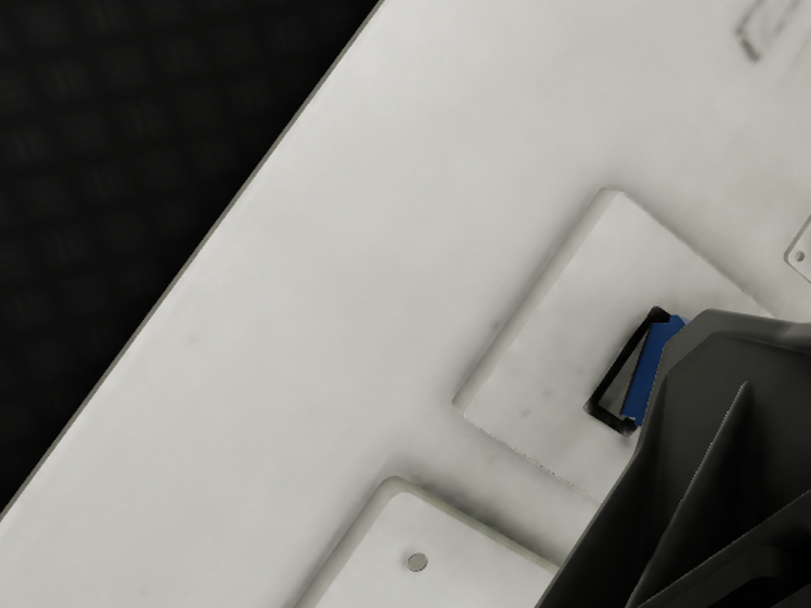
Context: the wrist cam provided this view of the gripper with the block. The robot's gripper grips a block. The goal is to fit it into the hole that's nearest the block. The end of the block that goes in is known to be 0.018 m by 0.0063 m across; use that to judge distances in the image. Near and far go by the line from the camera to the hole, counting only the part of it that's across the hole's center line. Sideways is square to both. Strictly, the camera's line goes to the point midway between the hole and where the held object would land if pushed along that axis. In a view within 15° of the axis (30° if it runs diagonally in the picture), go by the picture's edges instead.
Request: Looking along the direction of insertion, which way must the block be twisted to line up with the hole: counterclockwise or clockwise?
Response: clockwise
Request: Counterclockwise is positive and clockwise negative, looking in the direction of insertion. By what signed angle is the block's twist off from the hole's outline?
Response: +12°
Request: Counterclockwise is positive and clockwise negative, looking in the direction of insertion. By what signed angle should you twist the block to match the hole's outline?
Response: -12°
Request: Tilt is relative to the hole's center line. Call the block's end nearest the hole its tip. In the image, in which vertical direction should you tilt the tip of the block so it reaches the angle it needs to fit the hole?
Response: Up
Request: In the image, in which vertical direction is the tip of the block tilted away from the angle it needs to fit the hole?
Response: Down
